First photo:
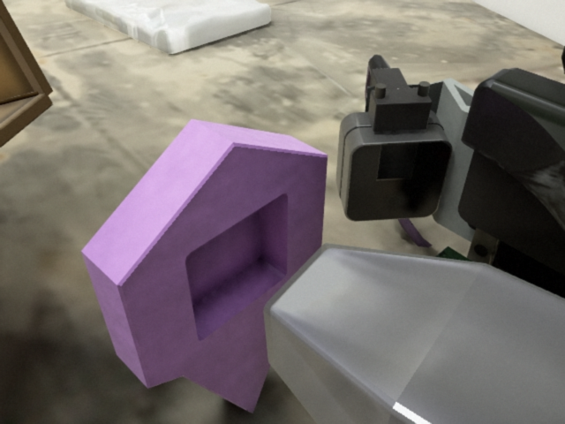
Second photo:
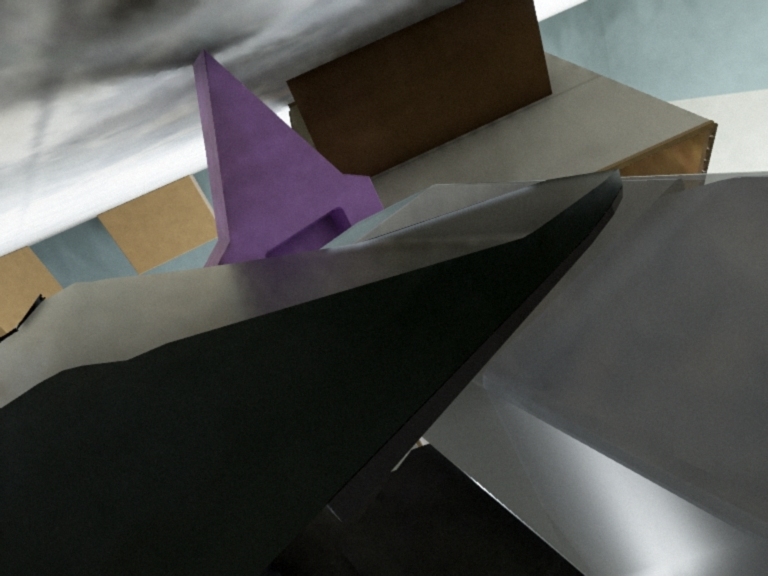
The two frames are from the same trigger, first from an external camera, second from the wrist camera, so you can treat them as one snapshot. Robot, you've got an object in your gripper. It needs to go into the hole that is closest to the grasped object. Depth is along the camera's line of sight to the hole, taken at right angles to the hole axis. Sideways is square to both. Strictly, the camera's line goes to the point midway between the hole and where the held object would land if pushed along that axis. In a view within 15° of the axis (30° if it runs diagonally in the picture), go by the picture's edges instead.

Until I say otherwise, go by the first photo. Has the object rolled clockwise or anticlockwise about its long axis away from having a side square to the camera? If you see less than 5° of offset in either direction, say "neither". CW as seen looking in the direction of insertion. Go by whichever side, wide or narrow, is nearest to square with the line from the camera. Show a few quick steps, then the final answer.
Across its leading end, its midline runs from (265, 338) to (326, 271)
Square to the camera, that would run from (271, 349) to (322, 258)
So it's rolled about 32° clockwise
Answer: Clockwise
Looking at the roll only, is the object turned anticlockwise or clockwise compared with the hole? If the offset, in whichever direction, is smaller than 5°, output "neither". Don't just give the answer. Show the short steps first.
Across its leading end, its midline runs from (265, 338) to (326, 271)
Matched to the hole, that would run from (264, 336) to (326, 273)
So it's rolled about 3° anticlockwise
Answer: neither
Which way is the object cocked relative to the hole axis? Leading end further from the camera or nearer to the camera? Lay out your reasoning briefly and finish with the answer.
Leading end at (297, 303)
50 mm back along its center line: (454, 395)
If it were straight, that would be at (443, 411)
The difference has a component of 1.5 px further from the camera
At about 0.57 px/mm, that's 1.5 / 0.57 = 2.6 mm
Its tail end leans asin(2.6 / 50) = 3° that way, so its leading end points nearer to the camera
Answer: Nearer
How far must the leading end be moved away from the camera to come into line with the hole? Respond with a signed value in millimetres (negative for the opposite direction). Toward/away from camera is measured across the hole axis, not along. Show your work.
The first photo: leading end at (297, 303), hole at (242, 267)
The second photo: leading end at (347, 272), hole at (325, 267)
Let g be the gap along the axis, d the offset away from the first photo's camera, and s the offset downward in the first photo
s ≈ -1.2 mm
In the first photo it looks 19.6 mm out along the axis: 0.84 g + 0.54 d = 19.6
In the second photo it looks 8.8 mm out along the axis: 0.47 g - 0.85 d + 0.25 s = 8.8
Solving: g = 22.3 mm, d = 1.6 mm
Answer: -1.6
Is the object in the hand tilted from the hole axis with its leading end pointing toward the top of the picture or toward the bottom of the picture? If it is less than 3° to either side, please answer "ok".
Down
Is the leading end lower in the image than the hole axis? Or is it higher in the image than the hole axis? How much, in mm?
1.2 mm higher
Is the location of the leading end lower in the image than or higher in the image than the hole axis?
Higher
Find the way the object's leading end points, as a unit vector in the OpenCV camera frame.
[-0.79, -0.39, 0.47]
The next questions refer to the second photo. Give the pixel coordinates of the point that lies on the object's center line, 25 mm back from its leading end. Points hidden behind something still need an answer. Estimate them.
(379, 284)
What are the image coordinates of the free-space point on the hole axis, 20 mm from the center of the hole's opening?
(349, 271)
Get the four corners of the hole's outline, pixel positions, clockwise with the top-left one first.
(262, 254), (340, 204), (377, 278), (310, 330)
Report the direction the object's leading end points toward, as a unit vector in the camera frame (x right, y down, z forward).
[-0.51, -0.19, 0.84]
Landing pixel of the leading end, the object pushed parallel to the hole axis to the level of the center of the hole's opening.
(321, 268)
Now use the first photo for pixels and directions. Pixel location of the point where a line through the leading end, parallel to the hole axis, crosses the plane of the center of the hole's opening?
(247, 266)
